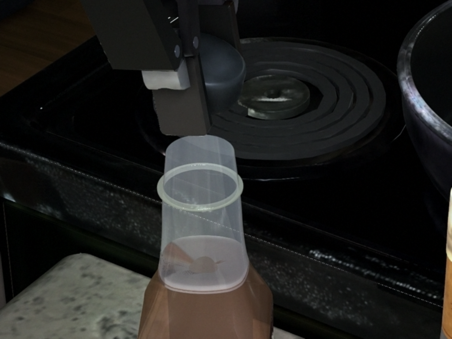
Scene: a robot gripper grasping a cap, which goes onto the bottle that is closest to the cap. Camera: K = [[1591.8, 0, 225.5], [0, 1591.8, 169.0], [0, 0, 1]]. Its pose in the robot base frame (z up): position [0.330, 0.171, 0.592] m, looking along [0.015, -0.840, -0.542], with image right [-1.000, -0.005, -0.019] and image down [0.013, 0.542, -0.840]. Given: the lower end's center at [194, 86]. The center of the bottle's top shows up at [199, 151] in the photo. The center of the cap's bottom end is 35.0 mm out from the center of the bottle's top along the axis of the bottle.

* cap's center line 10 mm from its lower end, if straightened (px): [194, 66]

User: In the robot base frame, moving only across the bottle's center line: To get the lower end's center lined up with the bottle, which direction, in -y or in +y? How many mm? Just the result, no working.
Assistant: 3 mm -y
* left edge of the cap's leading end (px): [149, 77]

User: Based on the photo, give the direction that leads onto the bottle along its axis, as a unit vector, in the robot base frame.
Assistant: [0.00, 0.00, -1.00]
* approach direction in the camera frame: [0.02, 0.84, 0.54]
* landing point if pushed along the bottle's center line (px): [197, 154]

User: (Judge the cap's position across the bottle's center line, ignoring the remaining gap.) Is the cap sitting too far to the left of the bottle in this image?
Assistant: Yes
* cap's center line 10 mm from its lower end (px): [200, 68]
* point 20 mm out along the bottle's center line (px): [198, 112]
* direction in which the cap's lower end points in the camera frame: [-0.25, 0.74, 0.62]

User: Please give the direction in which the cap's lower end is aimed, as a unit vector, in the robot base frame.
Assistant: [0.27, -0.12, -0.96]

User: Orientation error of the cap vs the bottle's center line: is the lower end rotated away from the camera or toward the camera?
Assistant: away

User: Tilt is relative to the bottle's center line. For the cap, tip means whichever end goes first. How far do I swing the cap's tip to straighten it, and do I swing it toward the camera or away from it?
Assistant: 8°, toward the camera

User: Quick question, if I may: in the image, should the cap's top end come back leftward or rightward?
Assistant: It should come back 16° leftward.

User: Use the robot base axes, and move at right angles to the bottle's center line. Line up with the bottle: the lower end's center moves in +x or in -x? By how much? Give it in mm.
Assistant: 1 mm -x
